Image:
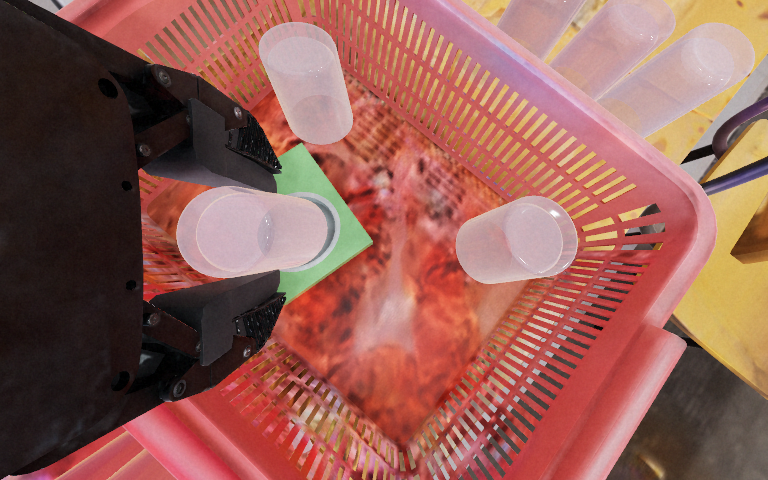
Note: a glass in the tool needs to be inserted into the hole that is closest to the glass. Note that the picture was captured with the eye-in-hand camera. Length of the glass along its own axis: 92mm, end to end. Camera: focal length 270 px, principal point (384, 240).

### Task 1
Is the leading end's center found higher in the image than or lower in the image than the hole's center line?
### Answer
lower
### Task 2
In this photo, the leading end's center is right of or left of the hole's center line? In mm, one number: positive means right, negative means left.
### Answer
-2
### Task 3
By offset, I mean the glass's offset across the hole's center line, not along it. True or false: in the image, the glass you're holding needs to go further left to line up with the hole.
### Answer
False
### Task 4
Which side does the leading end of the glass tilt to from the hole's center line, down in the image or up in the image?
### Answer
up
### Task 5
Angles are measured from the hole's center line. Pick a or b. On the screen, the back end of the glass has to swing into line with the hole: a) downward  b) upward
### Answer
b
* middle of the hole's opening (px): (297, 231)
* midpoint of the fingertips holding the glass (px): (276, 232)
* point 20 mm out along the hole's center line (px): (290, 226)
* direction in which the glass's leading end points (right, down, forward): [0.06, -0.03, 1.00]
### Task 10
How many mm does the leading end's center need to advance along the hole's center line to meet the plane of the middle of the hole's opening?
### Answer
Unclear at this size: about 0 to 19 mm. A closer look would settle it.
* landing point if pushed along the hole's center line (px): (294, 234)
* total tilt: 12°
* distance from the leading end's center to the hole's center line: 4 mm
